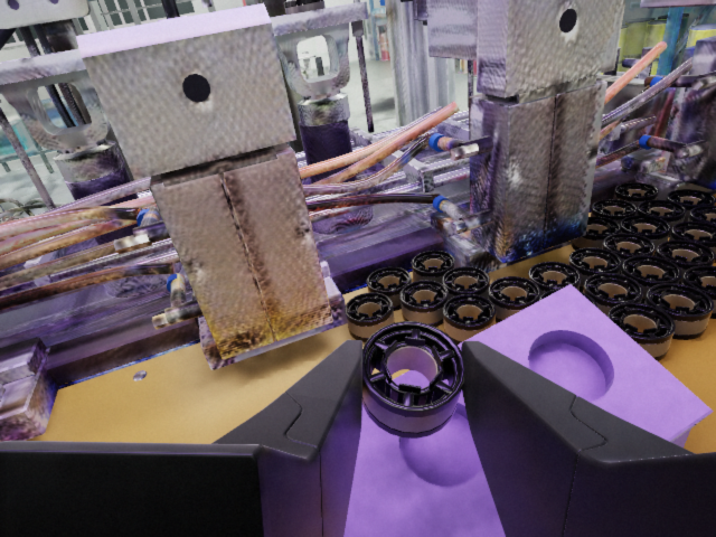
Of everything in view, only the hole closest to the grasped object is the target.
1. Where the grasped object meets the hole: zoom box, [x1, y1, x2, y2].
[260, 277, 520, 537]
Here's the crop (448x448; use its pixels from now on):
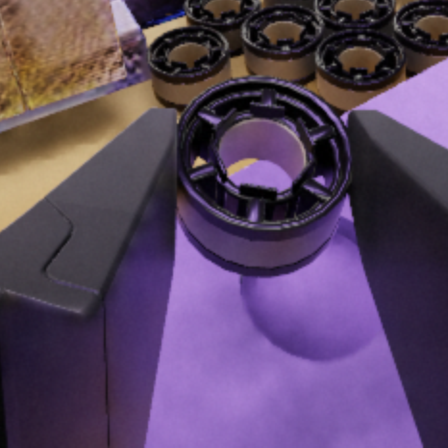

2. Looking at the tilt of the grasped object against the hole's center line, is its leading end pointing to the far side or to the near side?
near side

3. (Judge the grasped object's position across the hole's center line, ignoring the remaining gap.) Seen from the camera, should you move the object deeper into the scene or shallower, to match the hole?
Shallower

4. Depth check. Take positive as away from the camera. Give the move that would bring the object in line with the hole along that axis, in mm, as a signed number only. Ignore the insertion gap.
-1.8

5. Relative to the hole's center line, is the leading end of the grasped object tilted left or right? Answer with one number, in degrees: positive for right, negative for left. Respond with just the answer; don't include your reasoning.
-5

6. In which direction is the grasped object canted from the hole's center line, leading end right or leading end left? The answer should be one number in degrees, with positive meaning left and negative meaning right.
+5
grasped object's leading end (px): (256, 196)
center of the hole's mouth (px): (313, 279)
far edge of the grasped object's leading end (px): (260, 126)
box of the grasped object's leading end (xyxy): [173, 126, 340, 277]
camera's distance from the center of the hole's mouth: 14.9 cm
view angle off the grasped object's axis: 30 deg
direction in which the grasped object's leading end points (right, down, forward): [0.01, 0.71, 0.71]
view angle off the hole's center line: 19 deg
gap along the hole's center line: 29.3 mm
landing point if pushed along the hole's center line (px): (258, 264)
